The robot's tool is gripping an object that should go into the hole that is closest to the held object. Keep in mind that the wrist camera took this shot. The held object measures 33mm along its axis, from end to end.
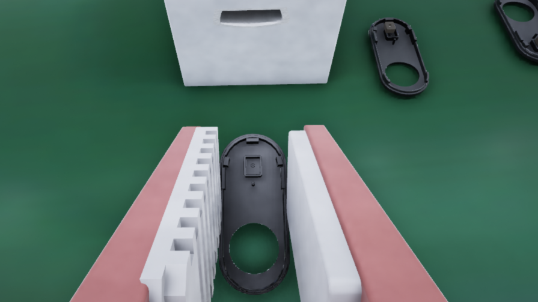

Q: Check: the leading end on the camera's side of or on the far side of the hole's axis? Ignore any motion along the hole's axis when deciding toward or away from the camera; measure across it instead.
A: Far side

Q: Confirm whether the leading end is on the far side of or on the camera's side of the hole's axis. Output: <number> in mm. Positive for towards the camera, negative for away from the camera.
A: -3.3

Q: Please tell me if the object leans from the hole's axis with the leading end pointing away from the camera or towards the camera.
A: Towards

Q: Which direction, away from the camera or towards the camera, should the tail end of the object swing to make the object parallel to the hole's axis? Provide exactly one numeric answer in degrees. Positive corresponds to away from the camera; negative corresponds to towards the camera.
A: -17.9
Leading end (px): [252, 133]
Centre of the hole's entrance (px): [251, 18]
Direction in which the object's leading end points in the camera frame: [-0.01, -0.97, 0.23]
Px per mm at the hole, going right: 4.0
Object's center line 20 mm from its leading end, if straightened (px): [254, 222]
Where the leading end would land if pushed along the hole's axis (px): [250, 28]
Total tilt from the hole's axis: 17.9 deg
